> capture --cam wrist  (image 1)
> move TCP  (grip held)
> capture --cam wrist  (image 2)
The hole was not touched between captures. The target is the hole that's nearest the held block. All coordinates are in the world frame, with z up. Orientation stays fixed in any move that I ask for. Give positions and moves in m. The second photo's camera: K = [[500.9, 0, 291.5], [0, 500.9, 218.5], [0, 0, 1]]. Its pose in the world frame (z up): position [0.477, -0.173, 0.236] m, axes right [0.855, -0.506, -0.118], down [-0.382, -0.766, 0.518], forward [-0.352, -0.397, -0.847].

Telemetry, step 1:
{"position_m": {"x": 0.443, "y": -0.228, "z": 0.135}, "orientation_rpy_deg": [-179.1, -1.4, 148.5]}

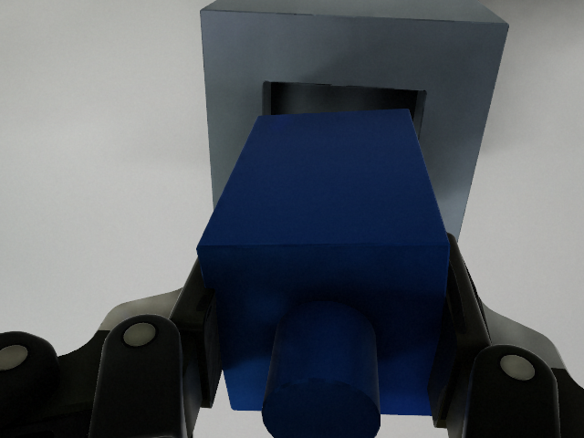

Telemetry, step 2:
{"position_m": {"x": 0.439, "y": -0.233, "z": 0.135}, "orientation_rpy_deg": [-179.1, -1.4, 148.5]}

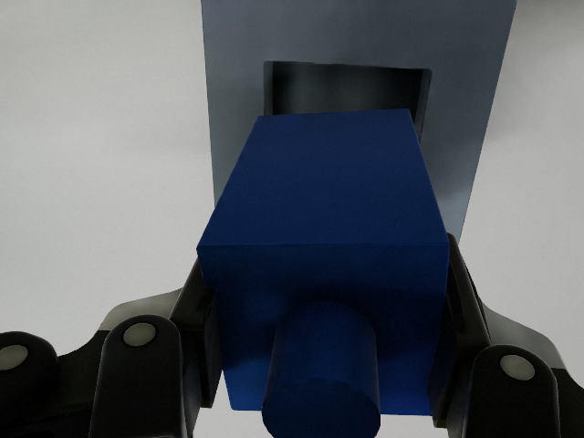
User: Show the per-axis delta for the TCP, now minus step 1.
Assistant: {"x": -0.004, "y": -0.005, "z": 0.000}
